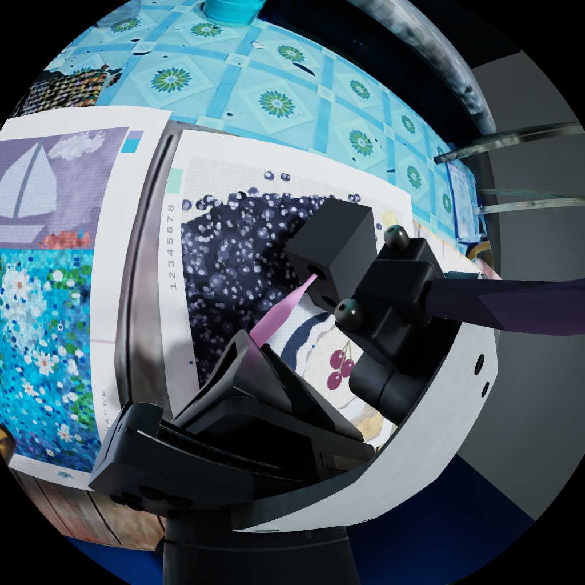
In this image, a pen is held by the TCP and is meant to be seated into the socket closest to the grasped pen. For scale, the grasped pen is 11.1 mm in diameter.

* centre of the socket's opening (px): [317, 272]
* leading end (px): [315, 274]
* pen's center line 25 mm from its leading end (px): [286, 306]
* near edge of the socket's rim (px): [319, 269]
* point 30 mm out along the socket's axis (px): [285, 314]
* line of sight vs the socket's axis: 68 deg
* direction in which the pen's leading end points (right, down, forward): [0.68, -0.73, -0.09]
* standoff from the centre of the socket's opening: 1.3 mm
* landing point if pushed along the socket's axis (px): [317, 272]
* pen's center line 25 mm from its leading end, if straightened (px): [289, 309]
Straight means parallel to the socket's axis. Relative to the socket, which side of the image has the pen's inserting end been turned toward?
Right
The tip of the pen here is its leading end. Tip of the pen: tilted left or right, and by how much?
Right by 6°
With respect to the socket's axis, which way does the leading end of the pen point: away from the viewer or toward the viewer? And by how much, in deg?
19 deg toward
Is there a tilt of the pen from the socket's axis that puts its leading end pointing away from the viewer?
no
